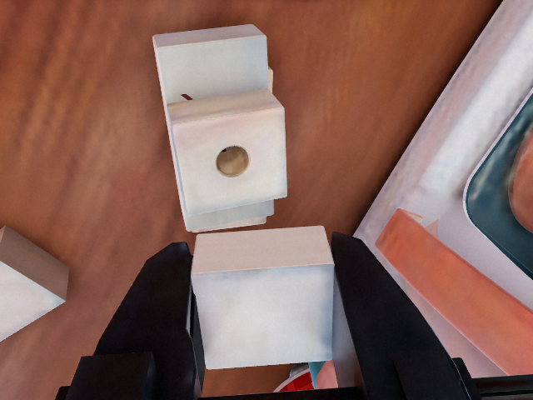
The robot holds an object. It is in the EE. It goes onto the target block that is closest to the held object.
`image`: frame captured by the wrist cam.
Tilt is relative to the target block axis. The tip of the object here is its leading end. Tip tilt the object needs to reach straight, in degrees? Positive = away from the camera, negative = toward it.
-7°
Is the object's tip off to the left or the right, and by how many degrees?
The right, 11°
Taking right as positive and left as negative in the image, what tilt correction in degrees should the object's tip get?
-11°
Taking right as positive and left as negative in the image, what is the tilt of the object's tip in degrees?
11°
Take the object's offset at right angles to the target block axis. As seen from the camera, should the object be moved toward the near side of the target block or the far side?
near
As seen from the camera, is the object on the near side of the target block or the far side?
far
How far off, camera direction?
18.0 mm too far from the camera.
